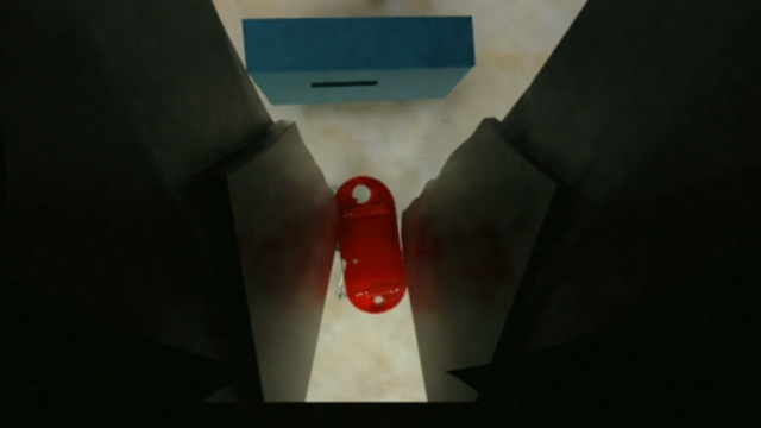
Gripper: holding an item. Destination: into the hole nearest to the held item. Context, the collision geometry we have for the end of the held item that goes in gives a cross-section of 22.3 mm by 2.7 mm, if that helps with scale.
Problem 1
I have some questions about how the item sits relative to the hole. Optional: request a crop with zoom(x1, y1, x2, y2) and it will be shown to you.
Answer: zoom(200, 0, 600, 400)
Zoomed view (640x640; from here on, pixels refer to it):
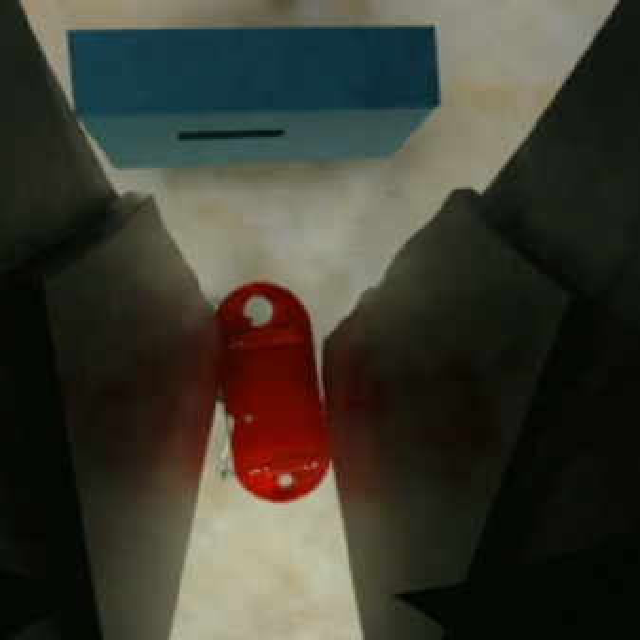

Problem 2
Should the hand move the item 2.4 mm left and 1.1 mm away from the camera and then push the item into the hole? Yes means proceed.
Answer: No. Tilt the item's rear end 5° left, pivoting on its leading end. Then make that move, and slide it straight in.

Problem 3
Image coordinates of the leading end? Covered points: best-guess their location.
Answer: (253, 282)

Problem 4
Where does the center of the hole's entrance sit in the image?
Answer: (231, 134)

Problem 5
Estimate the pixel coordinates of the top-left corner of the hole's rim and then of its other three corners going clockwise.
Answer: (175, 132), (284, 129), (283, 136), (178, 140)

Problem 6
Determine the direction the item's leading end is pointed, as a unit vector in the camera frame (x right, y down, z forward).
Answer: [-0.16, -0.99, -0.02]

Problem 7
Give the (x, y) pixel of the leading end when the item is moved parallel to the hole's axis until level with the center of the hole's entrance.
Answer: (241, 132)

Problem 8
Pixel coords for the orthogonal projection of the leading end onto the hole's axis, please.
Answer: (242, 283)

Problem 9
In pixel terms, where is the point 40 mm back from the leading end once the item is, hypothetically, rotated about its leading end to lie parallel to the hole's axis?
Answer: (267, 461)
